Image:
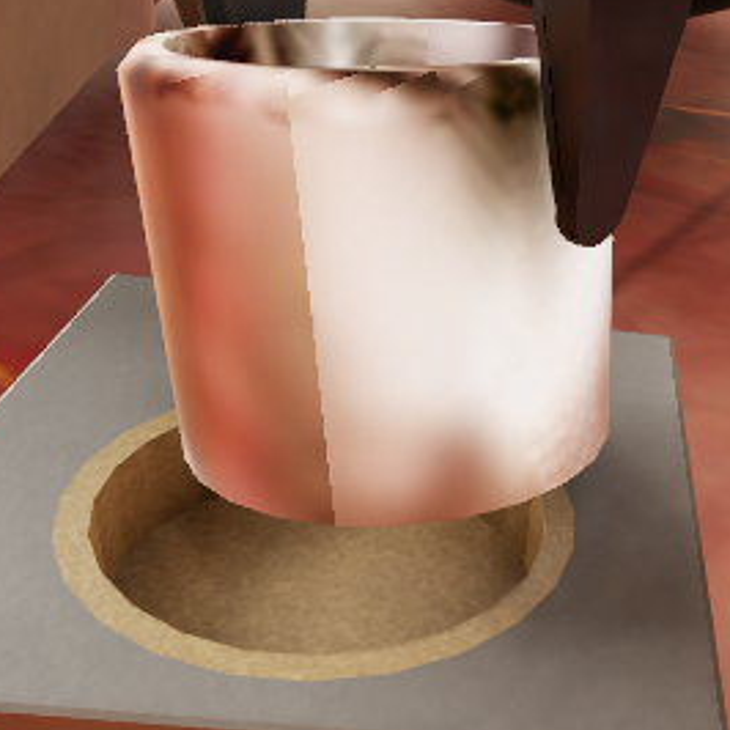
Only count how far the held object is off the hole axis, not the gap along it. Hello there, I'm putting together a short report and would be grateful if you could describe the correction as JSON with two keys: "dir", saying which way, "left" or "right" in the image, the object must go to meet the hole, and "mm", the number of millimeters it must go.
{"dir": "left", "mm": 9.0}
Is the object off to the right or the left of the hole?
It's off to the right.
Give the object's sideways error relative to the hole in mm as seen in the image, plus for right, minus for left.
+9.0 mm
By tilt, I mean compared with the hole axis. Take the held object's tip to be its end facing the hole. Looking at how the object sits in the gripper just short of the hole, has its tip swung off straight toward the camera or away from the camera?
Its tip has swung 6° toward the camera.
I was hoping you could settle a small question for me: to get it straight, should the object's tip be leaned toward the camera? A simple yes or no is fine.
No
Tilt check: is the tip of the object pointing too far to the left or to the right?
right
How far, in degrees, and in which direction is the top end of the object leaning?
6° to the left
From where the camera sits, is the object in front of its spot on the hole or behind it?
behind
